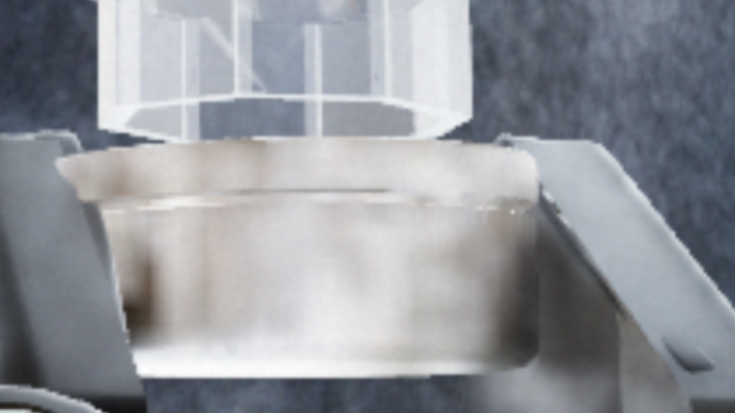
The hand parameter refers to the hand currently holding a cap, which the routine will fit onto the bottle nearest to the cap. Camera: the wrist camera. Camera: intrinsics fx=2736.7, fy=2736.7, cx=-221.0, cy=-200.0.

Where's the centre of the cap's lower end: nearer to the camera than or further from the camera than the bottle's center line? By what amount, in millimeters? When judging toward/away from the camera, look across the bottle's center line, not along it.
7.0 mm nearer
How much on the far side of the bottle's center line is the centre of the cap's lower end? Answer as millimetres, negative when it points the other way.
-7.0
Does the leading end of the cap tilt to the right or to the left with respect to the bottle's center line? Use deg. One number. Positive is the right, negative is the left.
-1
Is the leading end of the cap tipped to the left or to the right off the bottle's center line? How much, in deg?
1° left
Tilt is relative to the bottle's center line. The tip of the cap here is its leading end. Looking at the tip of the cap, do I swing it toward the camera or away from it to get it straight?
Away
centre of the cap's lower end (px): (286, 164)
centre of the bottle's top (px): (281, 122)
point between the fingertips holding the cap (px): (265, 284)
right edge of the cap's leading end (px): (535, 159)
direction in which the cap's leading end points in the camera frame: [0.00, -0.97, 0.24]
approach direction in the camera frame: [0.03, -0.97, 0.26]
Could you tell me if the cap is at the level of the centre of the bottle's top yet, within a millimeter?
no
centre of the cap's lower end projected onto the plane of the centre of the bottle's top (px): (285, 105)
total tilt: 2°
